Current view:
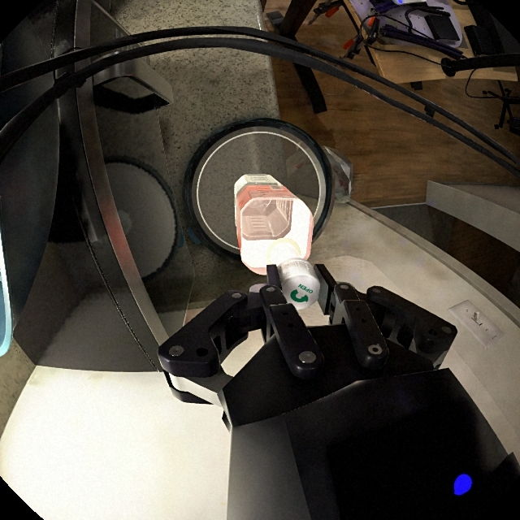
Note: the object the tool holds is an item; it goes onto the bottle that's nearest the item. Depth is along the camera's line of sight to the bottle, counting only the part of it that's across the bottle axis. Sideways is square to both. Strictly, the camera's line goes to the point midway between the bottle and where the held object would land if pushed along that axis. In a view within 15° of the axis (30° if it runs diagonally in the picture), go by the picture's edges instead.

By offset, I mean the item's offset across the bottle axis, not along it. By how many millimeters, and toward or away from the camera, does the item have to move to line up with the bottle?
3 mm away from the camera.
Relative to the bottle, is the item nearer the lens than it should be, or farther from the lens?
Nearer
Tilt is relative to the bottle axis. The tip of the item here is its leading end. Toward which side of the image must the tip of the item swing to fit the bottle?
Left
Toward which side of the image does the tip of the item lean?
Right
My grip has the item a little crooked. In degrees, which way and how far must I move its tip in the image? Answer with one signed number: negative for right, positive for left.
4.3°
